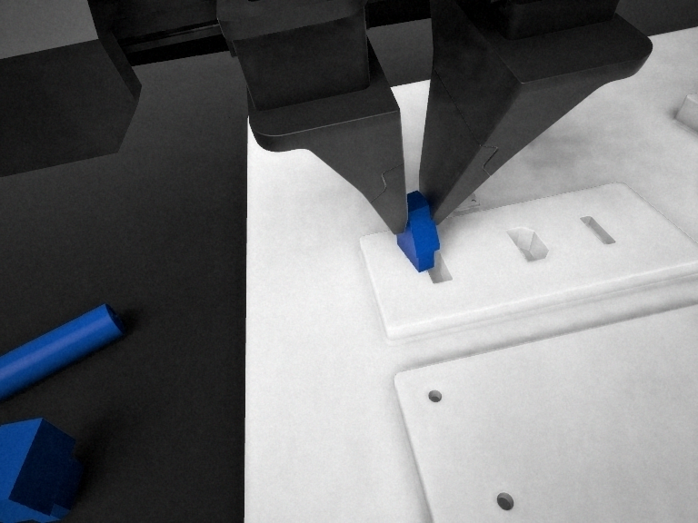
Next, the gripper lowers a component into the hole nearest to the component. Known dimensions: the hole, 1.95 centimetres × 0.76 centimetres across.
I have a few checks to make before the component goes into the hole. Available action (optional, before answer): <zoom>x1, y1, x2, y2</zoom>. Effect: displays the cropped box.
<zoom>340, 160, 490, 310</zoom>
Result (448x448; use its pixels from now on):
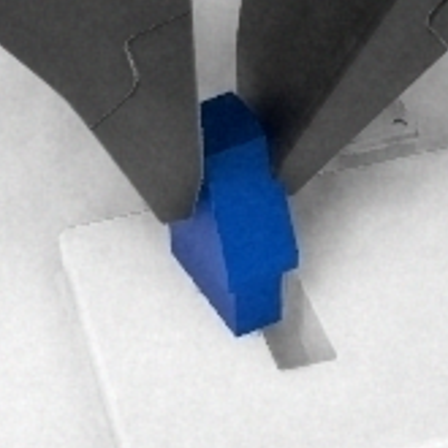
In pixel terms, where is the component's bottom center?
(224, 284)
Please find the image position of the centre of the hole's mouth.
(283, 309)
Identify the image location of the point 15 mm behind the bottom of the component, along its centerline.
(220, 197)
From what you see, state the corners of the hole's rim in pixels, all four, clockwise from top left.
(232, 264), (287, 253), (339, 357), (278, 370)
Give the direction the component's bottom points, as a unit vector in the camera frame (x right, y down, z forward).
[0.14, 0.70, 0.70]
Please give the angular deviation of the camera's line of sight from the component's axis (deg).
46
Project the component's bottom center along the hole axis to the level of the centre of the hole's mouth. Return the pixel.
(224, 287)
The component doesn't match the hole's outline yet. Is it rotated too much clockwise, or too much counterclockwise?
It's rotated too much counterclockwise.
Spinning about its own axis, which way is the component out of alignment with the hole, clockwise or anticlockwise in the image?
It's out anticlockwise.
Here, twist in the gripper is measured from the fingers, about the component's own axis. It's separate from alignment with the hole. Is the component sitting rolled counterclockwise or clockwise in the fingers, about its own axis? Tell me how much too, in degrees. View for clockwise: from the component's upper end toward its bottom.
12° counterclockwise
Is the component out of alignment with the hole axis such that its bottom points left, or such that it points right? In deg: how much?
1° right
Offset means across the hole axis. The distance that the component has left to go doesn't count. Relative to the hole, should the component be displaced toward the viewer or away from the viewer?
Toward the viewer
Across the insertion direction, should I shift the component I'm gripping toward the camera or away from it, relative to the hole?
I should shift it toward the camera.
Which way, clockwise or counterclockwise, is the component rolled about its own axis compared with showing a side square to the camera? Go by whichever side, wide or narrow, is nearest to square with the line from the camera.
counterclockwise
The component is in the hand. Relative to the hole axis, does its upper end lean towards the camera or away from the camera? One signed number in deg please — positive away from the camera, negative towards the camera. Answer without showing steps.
0
